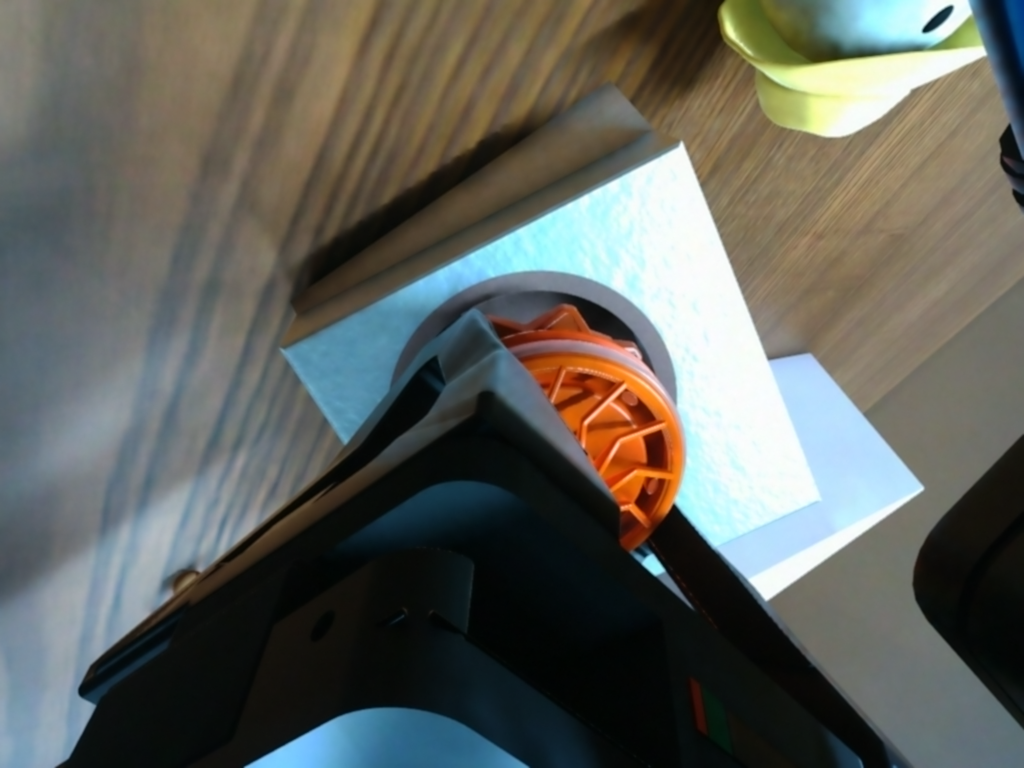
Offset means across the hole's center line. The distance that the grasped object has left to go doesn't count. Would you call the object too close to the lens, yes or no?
Yes
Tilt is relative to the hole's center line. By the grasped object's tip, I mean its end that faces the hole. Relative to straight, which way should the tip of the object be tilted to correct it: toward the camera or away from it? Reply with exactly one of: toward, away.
away
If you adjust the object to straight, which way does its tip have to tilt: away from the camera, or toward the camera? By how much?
Away from the camera, 4 degrees
